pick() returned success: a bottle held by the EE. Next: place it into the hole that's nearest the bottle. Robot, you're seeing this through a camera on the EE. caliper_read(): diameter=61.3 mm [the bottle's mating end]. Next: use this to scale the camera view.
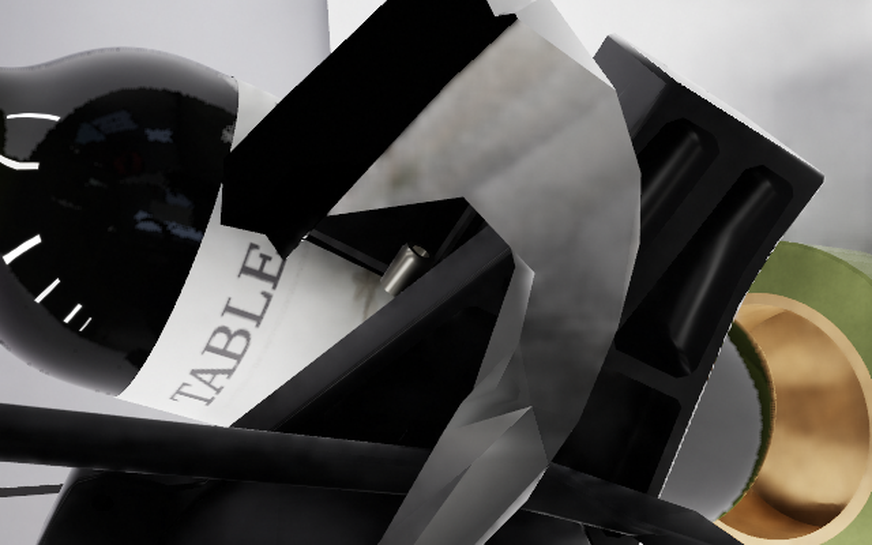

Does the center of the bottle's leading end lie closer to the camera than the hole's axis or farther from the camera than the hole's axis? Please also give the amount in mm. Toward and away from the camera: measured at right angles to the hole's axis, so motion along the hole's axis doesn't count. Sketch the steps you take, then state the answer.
Leading end at (684, 420), hole at (755, 419)
Gap along the axis ≈ 25.5 mm
Pushed straight in, it lands at (745, 416)
Its miss has a component of 8.9 px farther from the camera
Scale that way ≈ 3.18 px/mm
Offset = 8.9 / 3.18 = 2.8 mm
So: 2.8 mm farther
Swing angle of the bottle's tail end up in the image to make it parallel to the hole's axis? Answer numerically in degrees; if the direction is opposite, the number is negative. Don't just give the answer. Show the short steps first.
Leading end at (684, 420)
50 mm back along its center line: (534, 366)
If it were straight, that would be at (538, 431)
The difference has a component of 65.8 px up in the image
At about 4.47 px/mm, that's 65.8 / 4.47 = 14.7 mm
Its tail end leans asin(14.7 / 50) = 17° that way, so its leading end points down in the image
So: -17
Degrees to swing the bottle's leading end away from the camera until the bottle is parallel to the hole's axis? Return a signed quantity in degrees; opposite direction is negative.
2
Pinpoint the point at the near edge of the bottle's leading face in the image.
(780, 412)
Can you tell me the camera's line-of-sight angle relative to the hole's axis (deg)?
35
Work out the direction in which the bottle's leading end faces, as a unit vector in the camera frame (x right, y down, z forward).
[0.83, 0.33, 0.45]
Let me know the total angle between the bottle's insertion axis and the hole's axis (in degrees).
17
